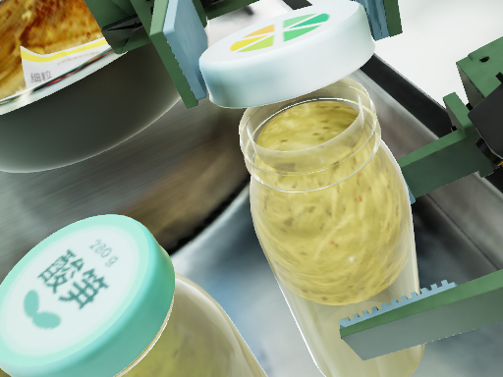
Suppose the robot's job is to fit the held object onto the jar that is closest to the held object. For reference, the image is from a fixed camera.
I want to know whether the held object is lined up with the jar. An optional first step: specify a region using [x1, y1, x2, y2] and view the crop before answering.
[150, 0, 420, 270]
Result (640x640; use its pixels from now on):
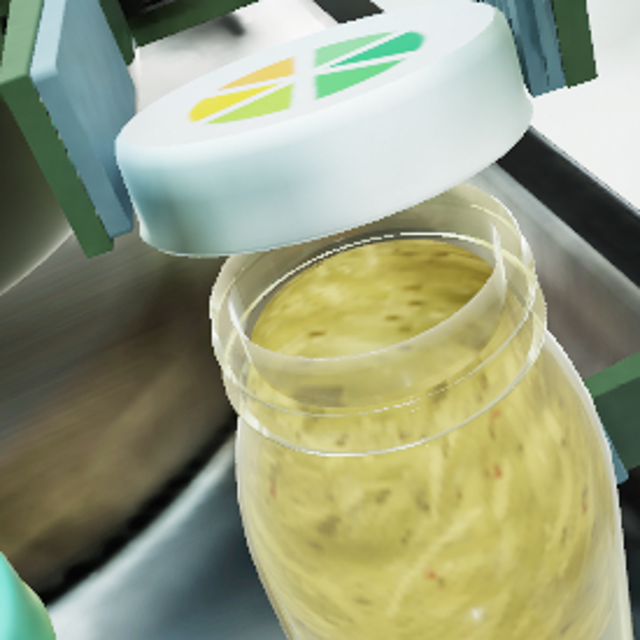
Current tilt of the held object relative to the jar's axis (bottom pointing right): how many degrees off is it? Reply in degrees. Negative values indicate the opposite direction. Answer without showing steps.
0
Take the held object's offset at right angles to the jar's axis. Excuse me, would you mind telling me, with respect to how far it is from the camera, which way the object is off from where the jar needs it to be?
Too near the camera
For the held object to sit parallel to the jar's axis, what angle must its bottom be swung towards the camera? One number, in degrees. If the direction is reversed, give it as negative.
-14
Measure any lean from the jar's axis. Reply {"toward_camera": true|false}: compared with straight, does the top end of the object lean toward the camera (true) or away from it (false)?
{"toward_camera": false}
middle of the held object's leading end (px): (330, 168)
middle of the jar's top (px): (357, 262)
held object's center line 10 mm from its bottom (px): (308, 93)
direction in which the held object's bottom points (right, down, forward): [0.31, 0.83, 0.46]
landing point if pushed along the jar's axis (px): (358, 265)
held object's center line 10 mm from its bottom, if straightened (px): (310, 100)
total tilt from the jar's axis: 14°
